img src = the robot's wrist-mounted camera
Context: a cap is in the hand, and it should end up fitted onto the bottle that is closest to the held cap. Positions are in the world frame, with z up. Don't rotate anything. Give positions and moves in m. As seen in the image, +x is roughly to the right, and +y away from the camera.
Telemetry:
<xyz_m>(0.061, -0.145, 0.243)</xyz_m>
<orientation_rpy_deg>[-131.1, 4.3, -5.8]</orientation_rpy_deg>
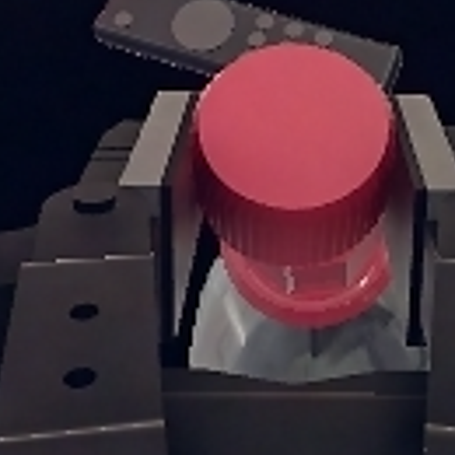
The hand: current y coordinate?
-0.145

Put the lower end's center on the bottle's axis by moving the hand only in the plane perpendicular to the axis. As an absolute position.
(0.063, -0.146, 0.243)
